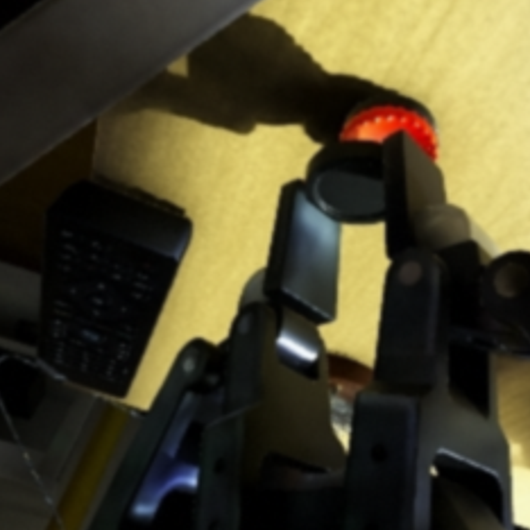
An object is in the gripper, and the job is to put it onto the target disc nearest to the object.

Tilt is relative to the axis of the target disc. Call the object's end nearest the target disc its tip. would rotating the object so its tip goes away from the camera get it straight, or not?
yes
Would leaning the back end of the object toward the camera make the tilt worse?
No
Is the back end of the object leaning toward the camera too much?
No
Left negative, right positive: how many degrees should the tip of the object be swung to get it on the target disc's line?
3°
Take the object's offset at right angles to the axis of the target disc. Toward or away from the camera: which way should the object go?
Away from the camera
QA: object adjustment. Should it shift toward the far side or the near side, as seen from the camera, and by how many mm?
Far side, 3.0 mm
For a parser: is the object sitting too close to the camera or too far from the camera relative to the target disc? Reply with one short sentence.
It is too close to the camera.
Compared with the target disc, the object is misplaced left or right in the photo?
Left
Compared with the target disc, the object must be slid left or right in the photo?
Right
